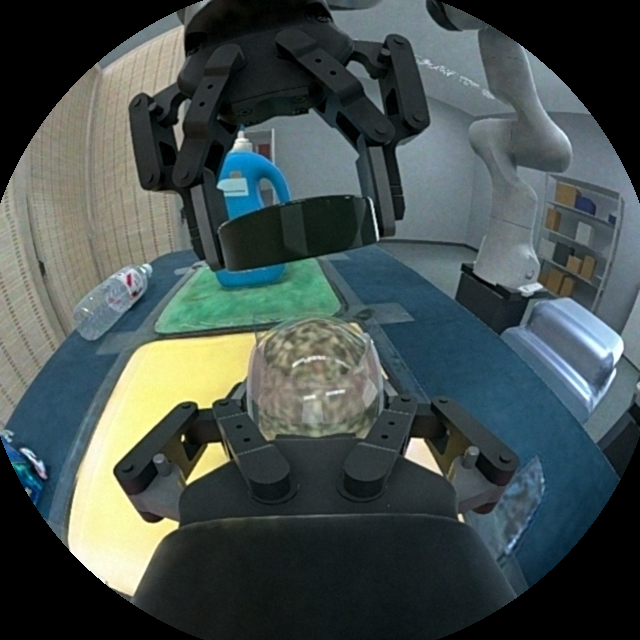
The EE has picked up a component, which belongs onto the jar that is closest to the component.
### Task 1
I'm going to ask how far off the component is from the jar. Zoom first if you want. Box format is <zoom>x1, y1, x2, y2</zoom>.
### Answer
<zoom>160, 150, 420, 410</zoom>
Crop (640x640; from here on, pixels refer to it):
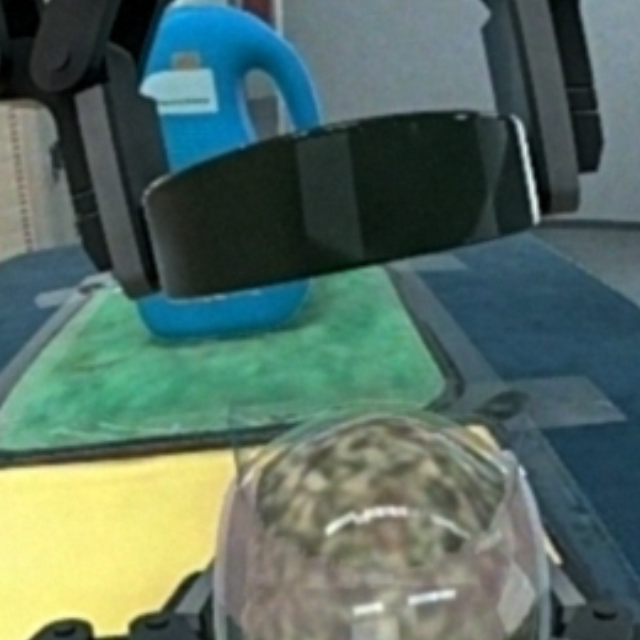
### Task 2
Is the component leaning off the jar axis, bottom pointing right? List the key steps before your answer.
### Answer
Bottom at (350, 254)
10 mm back along its center line: (339, 198)
If it were straight, that would be at (349, 198)
The difference has a component of 10.3 px left
At about 5.91 px/mm, that's 10.3 / 5.91 = 1.7 mm
Its tail end leans asin(1.7 / 10) = 10° that way, so its bottom points right
Answer: yes
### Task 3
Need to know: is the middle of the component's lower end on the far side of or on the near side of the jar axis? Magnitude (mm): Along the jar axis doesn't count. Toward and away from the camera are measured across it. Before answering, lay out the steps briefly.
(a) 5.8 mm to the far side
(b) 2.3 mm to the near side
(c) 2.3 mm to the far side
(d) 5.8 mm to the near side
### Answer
Bottom at (350, 254), jar at (377, 441)
Gap along the axis ≈ 40.6 mm
Pushed straight on, it lands at (357, 448)
Its miss has a component of 6.3 px to the near side
Scale that way ≈ 2.72 px/mm
Offset = 6.3 / 2.72 = 2.3 mm
Answer: b
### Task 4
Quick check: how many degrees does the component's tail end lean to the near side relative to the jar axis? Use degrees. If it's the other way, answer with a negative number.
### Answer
-11
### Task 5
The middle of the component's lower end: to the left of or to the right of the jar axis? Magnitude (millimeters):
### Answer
4.4 mm left
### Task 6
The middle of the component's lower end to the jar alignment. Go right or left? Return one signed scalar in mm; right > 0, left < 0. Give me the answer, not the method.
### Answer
4.4
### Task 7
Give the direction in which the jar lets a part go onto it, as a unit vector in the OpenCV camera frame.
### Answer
[0.00, 0.85, 0.53]
